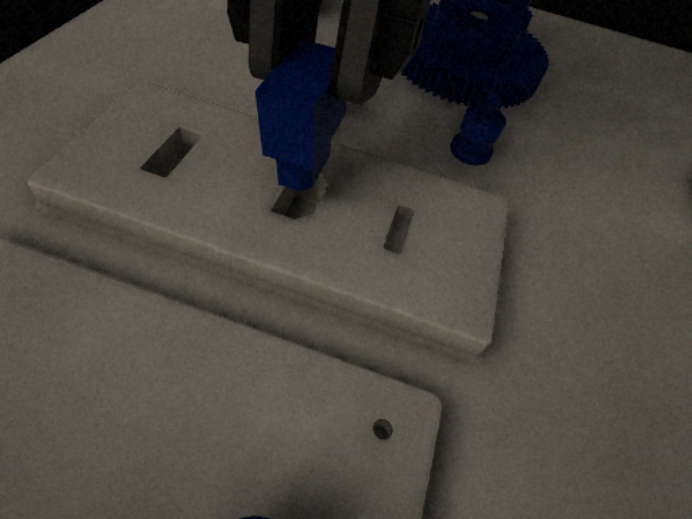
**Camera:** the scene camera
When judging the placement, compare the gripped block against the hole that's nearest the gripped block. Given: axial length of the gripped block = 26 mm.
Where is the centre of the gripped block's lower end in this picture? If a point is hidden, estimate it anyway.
(306, 166)

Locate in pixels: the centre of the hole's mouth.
(302, 192)

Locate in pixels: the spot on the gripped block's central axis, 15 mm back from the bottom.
(305, 116)

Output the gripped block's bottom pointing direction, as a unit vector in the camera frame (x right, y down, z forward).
[-0.06, 0.58, 0.82]

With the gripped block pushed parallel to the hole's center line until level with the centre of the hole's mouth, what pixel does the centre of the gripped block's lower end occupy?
(304, 191)

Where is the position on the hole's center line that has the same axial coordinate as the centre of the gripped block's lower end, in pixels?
(304, 167)

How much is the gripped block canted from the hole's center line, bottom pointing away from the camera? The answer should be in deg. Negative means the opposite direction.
1.8

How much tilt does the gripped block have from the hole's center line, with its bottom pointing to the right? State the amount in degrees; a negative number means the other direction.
4.4

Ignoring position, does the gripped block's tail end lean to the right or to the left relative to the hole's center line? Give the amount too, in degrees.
4.4° left

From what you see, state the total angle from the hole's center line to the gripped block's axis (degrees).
4.8
